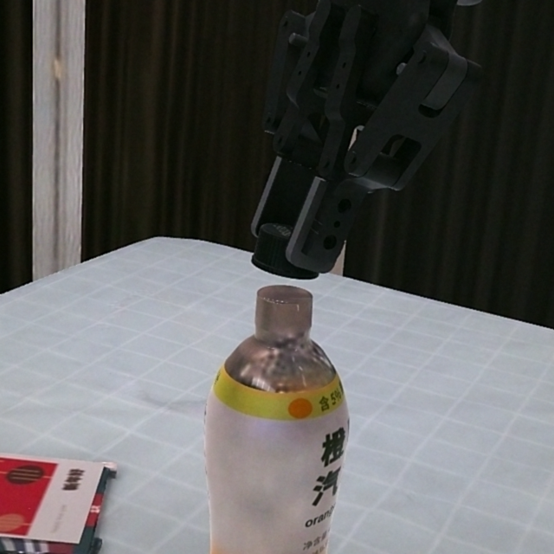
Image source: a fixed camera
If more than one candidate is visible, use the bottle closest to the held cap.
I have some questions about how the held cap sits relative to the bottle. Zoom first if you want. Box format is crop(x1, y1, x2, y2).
crop(230, 210, 360, 340)
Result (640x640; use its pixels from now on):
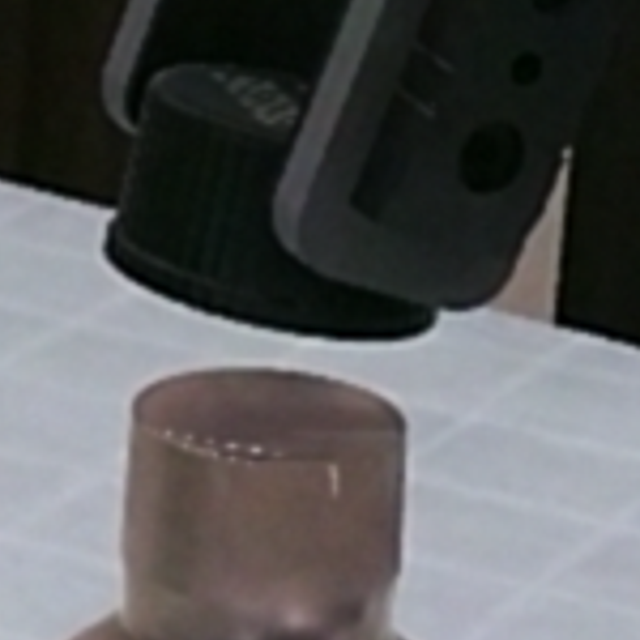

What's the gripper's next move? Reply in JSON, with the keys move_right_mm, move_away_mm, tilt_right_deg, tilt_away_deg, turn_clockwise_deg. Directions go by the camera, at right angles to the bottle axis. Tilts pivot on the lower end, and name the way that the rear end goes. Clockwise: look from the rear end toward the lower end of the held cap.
{"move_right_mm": 0.9, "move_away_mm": -1.7, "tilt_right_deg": -8, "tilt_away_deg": -5, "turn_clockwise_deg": 0}
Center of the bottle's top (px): (269, 416)
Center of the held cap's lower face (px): (269, 286)
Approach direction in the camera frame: [-0.07, 0.94, 0.34]
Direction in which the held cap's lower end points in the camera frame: [-0.21, 0.94, 0.26]
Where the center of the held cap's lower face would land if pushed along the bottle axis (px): (260, 408)
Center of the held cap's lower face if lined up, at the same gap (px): (279, 293)
